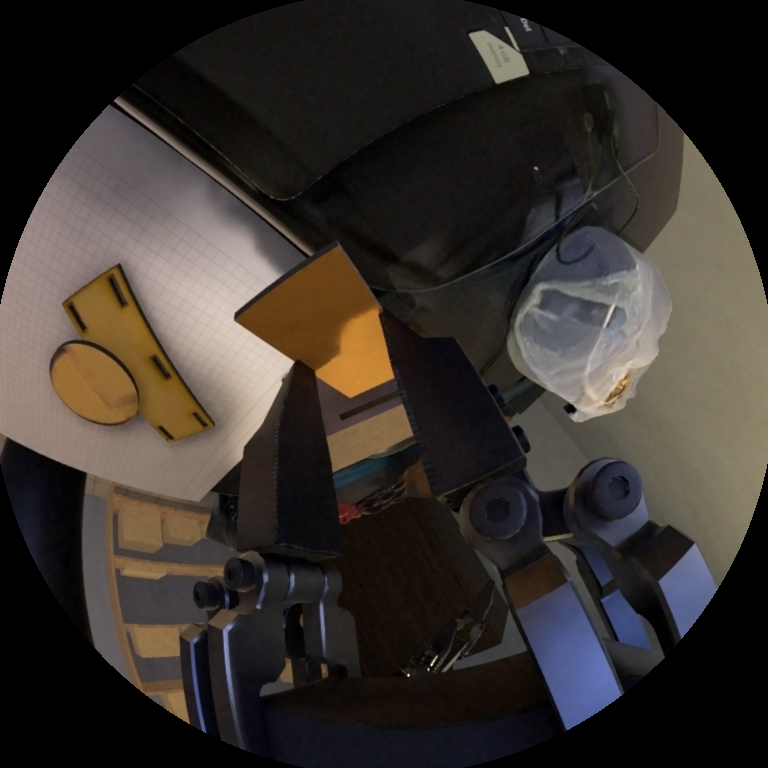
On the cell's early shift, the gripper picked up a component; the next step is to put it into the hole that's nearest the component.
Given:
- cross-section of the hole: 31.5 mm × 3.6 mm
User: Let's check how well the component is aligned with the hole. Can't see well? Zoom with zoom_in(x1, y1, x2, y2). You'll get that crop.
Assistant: zoom_in(210, 190, 490, 470)
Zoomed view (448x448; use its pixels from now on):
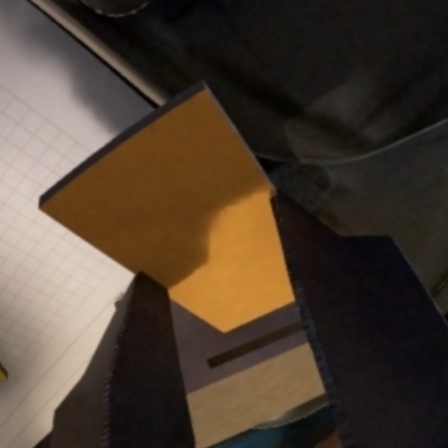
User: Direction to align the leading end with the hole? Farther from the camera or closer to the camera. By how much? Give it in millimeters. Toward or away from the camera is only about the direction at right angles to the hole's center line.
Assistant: 2.0 mm farther
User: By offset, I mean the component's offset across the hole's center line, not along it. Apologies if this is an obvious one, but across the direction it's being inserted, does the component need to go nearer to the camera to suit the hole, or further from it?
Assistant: further
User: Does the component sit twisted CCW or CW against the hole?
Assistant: It sits twisted 13.3° CW.
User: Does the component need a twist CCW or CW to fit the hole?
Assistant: It needs a 13.3° twist CCW.
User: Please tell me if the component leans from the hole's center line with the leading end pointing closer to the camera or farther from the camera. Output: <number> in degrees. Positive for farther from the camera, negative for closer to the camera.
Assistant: 15.4
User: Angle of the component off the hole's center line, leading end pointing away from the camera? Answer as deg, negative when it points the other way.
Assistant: 15.4
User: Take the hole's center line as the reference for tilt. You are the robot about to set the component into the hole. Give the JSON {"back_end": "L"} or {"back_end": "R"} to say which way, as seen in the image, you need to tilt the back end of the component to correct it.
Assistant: {"back_end": "R"}
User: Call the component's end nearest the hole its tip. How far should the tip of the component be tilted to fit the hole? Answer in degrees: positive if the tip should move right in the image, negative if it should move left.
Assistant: -22.5°
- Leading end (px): [276, 304]
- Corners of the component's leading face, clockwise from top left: [224, 324], [328, 273], [332, 283], [226, 334]
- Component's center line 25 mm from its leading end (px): [229, 257]
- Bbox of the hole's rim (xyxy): [205, 319, 308, 369]
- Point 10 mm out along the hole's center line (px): [256, 321]
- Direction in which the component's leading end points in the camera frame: [0.38, 0.37, 0.85]
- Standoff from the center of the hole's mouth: 18.5 mm
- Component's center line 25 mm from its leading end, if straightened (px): [274, 226]
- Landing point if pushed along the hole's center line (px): [278, 347]
